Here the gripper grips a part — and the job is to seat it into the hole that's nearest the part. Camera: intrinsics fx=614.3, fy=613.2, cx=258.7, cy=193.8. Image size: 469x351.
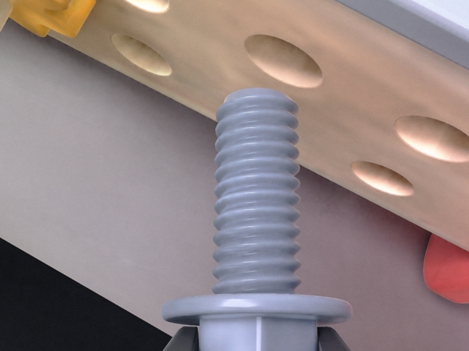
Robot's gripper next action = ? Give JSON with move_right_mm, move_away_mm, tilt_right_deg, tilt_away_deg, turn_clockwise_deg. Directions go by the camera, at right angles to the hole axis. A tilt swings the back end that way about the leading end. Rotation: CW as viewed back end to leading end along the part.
{"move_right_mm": 0.4, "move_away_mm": 4.2, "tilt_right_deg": -26, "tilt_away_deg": 6, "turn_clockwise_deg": 0}
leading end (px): [259, 101]
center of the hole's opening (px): [283, 62]
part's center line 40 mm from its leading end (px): [259, 312]
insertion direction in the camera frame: [0.44, -0.86, 0.24]
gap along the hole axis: 11.7 mm
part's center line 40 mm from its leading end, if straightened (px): [159, 289]
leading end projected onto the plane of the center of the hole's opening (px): [286, 52]
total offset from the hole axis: 4.2 mm
